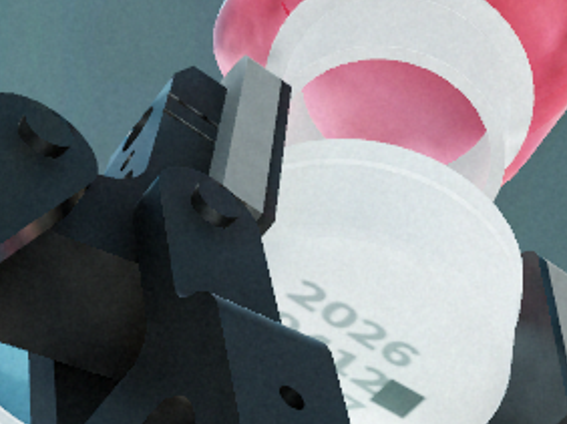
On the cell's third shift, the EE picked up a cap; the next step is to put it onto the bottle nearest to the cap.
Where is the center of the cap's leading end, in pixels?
[361, 264]
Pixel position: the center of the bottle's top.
[383, 154]
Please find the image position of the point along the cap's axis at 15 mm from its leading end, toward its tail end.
[341, 350]
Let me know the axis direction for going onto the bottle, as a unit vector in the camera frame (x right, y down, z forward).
[0.16, -0.55, 0.82]
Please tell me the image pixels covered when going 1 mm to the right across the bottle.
7.2
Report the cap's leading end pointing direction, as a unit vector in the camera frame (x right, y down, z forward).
[0.18, -0.64, 0.75]
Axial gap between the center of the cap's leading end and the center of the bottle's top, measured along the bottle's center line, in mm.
26.1 mm
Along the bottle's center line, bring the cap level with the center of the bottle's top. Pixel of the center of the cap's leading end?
[385, 156]
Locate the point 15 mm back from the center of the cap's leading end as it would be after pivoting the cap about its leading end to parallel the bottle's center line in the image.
[344, 339]
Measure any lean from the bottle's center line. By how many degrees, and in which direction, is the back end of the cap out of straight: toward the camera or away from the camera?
7°, away from the camera
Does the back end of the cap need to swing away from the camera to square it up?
No
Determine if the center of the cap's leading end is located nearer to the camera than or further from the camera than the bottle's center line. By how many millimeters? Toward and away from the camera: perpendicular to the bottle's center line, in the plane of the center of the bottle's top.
further, 0.1 mm
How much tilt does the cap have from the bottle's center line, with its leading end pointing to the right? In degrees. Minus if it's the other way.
0
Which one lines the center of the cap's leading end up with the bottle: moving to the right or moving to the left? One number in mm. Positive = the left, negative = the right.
0.3
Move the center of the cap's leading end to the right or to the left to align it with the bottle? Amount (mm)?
left, 0.3 mm
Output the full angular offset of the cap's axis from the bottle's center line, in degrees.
7 degrees
